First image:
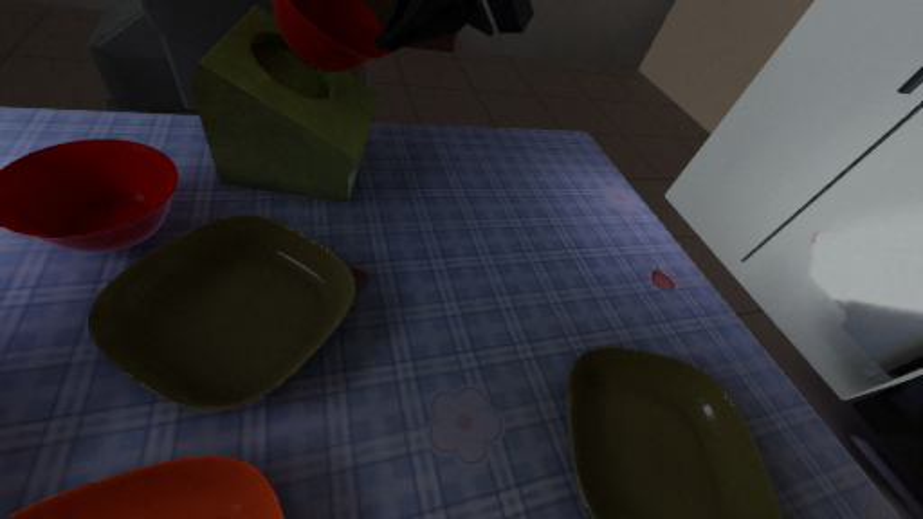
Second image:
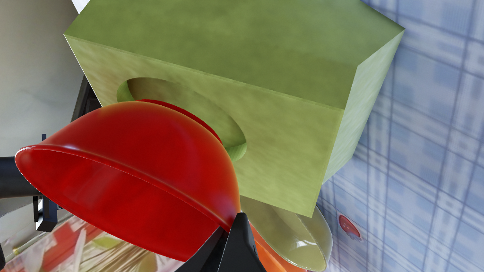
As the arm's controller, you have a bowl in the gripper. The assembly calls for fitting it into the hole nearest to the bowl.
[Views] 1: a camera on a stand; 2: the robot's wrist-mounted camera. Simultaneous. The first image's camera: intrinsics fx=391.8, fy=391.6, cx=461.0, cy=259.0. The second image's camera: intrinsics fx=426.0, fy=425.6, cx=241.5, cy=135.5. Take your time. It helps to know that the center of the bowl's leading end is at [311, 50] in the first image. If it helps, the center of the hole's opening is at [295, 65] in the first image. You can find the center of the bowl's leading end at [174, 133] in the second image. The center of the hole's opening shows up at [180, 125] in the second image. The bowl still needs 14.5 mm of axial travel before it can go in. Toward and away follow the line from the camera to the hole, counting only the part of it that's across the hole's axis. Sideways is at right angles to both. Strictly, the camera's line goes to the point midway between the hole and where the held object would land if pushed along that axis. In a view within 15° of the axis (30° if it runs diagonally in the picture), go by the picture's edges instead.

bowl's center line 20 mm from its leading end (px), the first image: [321, 33]
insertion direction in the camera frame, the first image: [-0.65, 0.49, 0.59]
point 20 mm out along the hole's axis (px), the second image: [165, 154]
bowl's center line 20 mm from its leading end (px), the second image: [157, 166]
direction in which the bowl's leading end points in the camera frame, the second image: [0.33, -0.81, 0.49]
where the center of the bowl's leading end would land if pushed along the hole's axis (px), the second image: [185, 111]
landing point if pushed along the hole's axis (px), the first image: [305, 62]

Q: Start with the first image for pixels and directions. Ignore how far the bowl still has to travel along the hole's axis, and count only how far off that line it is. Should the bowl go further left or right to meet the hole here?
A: left

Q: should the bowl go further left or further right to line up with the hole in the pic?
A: further left

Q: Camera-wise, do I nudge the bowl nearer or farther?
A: nearer
